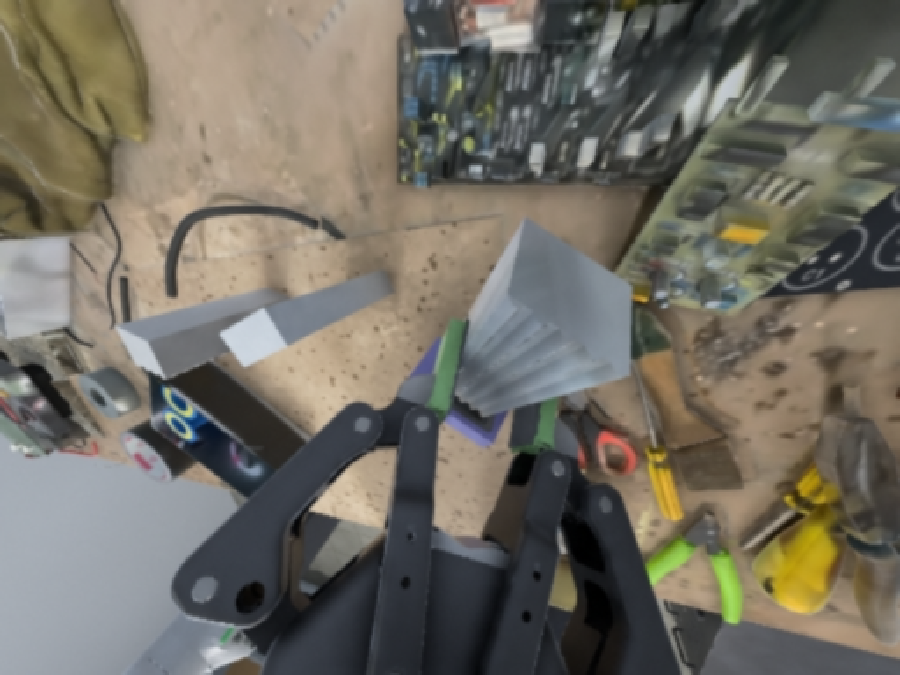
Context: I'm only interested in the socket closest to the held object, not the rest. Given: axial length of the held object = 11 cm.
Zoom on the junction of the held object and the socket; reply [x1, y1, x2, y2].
[340, 150, 640, 450]
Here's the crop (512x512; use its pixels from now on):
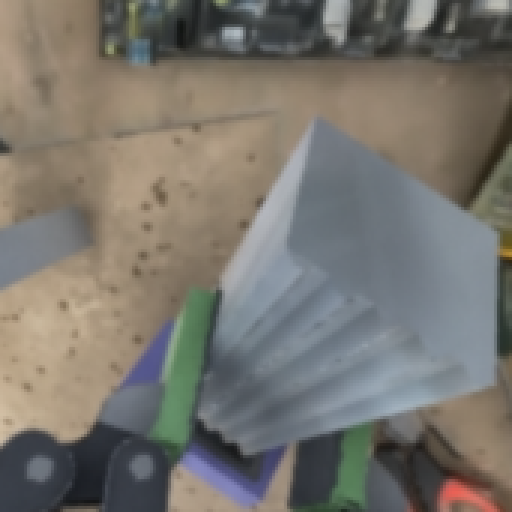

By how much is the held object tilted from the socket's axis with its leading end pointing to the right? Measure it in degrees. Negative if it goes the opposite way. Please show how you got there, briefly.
Leading end at (217, 392)
50 mm back along its center line: (263, 353)
If it were straight, that would be at (266, 334)
The difference has a component of 4.5 px to the left
At about 3.5 px/mm, that's 4.5 / 3.5 = 1.3 mm
Its tail end leans asin(1.3 / 50) = 1° that way, so its leading end points to the right
Final answer: +1

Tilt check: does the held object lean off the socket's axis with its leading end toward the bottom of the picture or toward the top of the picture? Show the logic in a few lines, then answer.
Leading end at (217, 392)
50 mm back along its center line: (263, 353)
If it were straight, that would be at (266, 334)
The difference has a component of 18.7 px toward the bottom of the picture
At about 3.38 px/mm, that's 18.7 / 3.38 = 5.5 mm
Its tail end leans asin(5.5 / 50) = 6° that way, so its leading end points toward the top of the picture
Final answer: Up

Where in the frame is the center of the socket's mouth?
(219, 408)

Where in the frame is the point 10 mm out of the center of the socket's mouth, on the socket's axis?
(226, 401)

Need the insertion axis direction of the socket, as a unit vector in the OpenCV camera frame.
[-0.22, 0.44, 0.87]

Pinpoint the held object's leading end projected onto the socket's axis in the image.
(233, 393)

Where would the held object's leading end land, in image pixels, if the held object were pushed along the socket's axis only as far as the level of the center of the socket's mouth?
(204, 407)
